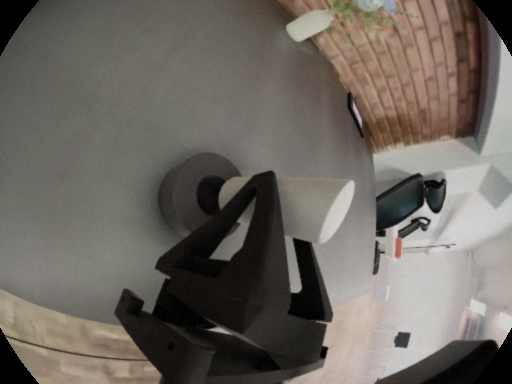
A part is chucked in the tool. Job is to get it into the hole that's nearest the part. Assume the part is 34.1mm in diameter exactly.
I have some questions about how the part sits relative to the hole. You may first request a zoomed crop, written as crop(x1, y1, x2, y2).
crop(180, 90, 420, 330)
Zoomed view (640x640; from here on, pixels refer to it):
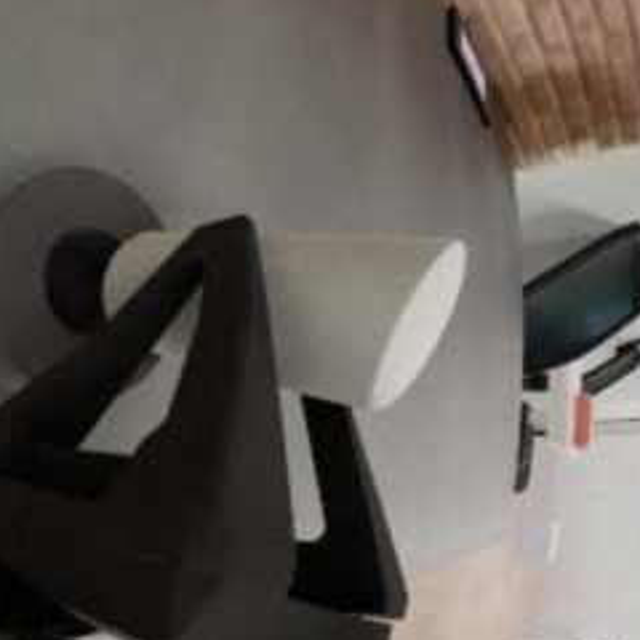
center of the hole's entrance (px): [92, 281]
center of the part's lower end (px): [150, 290]
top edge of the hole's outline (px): [84, 226]
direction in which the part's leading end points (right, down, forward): [-0.67, -0.06, 0.74]
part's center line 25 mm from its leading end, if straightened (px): [212, 281]
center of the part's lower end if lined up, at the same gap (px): [131, 274]
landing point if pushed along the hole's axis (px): [110, 295]
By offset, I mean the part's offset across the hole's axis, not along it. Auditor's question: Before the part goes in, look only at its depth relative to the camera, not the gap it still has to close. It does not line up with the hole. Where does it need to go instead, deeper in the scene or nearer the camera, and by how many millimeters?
Nearer the camera, 6.0 mm
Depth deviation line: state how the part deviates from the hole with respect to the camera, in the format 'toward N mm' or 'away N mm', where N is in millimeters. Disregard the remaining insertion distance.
away 6.0 mm
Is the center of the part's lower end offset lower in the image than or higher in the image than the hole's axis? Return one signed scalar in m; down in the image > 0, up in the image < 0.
0.0052
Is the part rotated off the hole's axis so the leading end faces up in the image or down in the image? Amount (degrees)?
10° up
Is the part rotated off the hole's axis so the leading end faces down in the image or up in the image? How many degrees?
10° up
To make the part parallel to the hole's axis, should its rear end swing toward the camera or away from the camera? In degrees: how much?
4° away
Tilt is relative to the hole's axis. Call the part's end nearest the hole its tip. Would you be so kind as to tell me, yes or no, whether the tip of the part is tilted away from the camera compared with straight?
Yes
